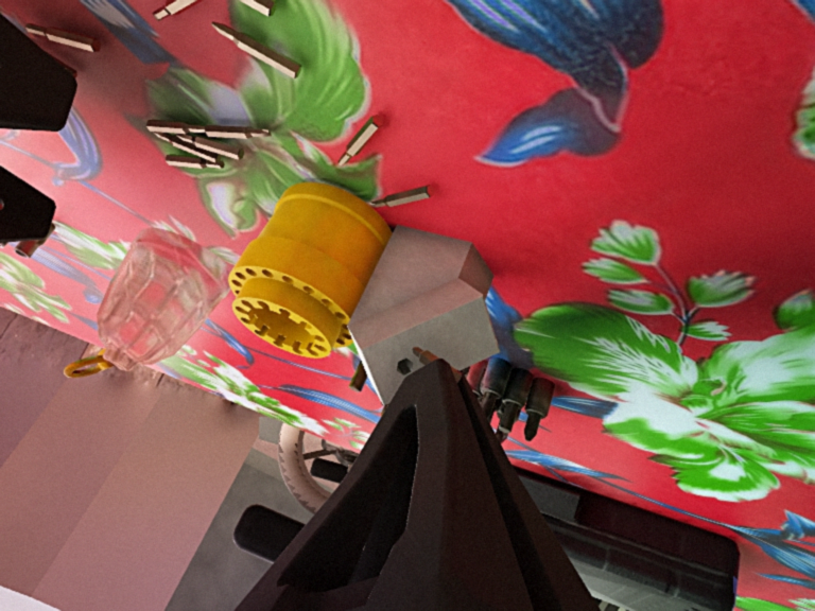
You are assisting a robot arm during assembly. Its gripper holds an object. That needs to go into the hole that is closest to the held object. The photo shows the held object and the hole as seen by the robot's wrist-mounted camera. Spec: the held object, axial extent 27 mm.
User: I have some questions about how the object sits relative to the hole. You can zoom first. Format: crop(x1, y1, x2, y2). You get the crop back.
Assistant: crop(340, 290, 460, 410)
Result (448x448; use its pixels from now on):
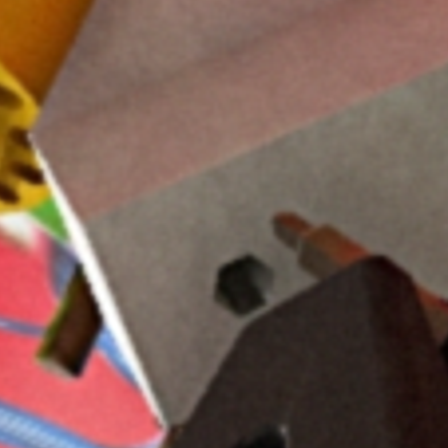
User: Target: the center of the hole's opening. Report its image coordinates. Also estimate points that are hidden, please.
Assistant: [244, 285]
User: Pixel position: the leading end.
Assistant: [276, 219]
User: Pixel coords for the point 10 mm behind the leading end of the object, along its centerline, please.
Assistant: [328, 256]
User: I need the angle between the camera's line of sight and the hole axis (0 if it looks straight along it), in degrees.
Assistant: 29
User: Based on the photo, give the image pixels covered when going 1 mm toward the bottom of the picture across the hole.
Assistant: 10.9
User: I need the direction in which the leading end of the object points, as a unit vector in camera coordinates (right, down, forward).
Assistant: [-0.39, -0.21, 0.90]
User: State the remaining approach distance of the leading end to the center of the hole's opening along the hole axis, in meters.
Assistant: 0.005 m
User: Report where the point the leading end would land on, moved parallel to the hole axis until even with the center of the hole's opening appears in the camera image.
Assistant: [259, 198]
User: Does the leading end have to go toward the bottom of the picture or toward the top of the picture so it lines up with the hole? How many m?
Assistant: 0.008 m down
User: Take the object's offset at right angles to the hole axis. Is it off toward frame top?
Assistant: Yes
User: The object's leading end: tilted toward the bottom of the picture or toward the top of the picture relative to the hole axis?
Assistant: down
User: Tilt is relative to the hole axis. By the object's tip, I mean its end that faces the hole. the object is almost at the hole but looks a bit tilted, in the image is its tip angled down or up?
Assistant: its tip is angled down.
